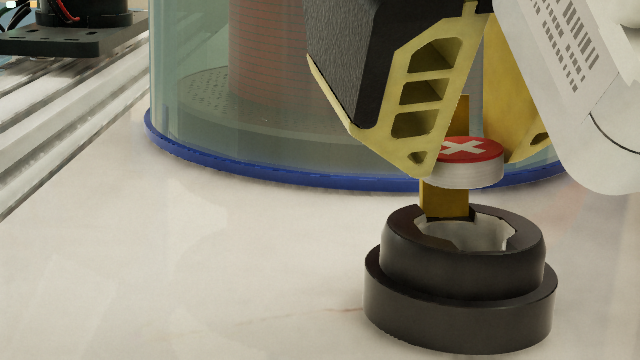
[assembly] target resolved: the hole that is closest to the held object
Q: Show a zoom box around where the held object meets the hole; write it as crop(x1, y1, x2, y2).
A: crop(380, 110, 590, 320)
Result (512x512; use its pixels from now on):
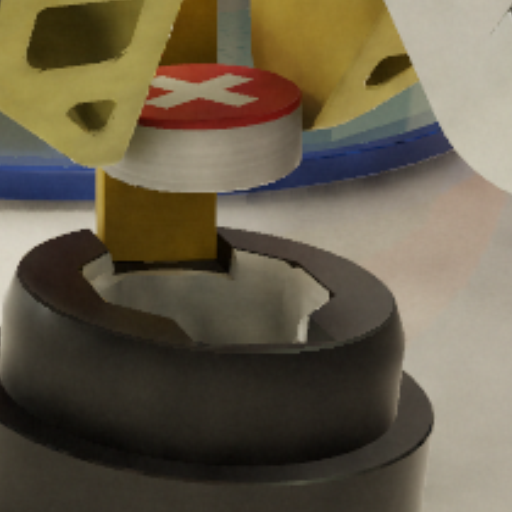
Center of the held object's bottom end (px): [198, 160]
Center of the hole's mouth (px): [211, 287]
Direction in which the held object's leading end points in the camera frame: [0.06, 0.95, 0.32]
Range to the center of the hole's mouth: 23.0 cm

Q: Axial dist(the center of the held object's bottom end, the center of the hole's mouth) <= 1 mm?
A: No
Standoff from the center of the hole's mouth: 13 mm
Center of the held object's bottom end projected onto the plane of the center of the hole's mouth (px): [188, 272]

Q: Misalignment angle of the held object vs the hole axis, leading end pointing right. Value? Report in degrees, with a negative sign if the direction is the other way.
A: 5.4

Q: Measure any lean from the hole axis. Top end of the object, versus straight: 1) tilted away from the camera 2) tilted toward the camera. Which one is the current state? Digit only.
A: 2

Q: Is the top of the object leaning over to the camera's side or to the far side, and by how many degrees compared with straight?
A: To the camera's side, 2.6 degrees.

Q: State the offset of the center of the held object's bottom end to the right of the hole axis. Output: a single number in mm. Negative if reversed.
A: -3

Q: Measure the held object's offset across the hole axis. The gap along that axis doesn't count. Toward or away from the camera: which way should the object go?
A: Toward the camera

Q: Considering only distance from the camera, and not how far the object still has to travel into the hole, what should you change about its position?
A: Move it closer to the camera
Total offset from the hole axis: 5 mm
